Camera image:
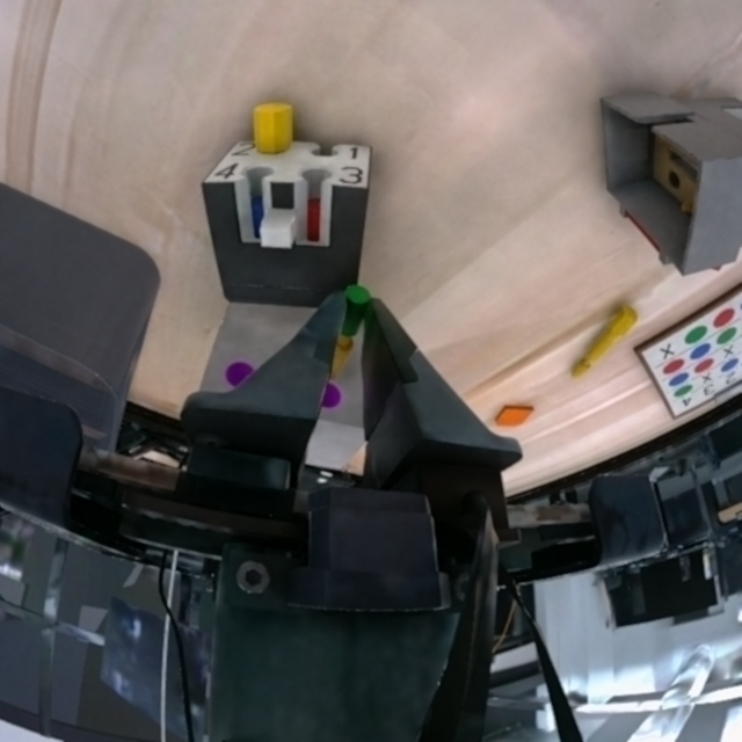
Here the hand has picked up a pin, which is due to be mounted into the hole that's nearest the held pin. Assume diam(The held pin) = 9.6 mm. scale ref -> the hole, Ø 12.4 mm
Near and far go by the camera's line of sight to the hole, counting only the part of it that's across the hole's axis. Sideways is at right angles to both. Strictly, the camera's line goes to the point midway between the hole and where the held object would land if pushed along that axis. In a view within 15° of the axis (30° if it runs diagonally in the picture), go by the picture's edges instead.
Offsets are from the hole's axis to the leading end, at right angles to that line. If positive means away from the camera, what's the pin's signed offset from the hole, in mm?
+9.1 mm
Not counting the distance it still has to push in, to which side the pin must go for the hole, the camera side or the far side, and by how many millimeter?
To the camera side, 9.1 mm.
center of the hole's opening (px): (326, 394)
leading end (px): (331, 378)
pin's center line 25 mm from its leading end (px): (341, 345)
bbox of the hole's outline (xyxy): [313, 383, 339, 406]
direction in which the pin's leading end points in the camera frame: [-0.25, 0.56, 0.79]
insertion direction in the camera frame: [-0.36, 0.53, 0.77]
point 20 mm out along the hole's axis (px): (339, 372)
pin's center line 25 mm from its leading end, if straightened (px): (348, 347)
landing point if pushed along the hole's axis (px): (331, 378)
